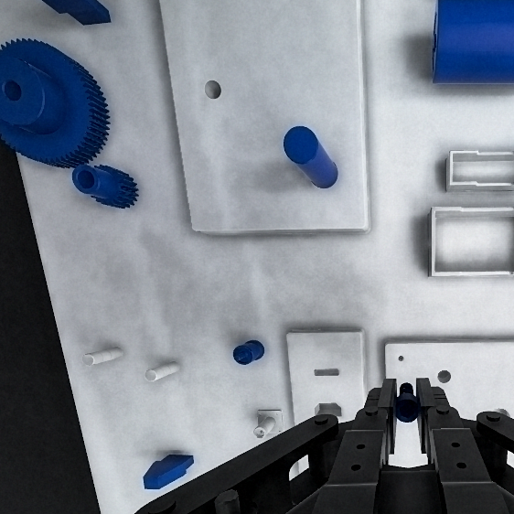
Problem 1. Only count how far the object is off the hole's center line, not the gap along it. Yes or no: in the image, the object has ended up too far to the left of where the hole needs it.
Yes
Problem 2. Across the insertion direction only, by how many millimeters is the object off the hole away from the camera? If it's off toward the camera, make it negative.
-6 mm
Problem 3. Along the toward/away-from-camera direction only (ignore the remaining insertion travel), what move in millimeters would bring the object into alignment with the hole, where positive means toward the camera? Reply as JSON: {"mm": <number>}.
{"mm": -6}
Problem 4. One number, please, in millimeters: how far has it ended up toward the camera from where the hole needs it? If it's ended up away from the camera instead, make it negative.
+6 mm
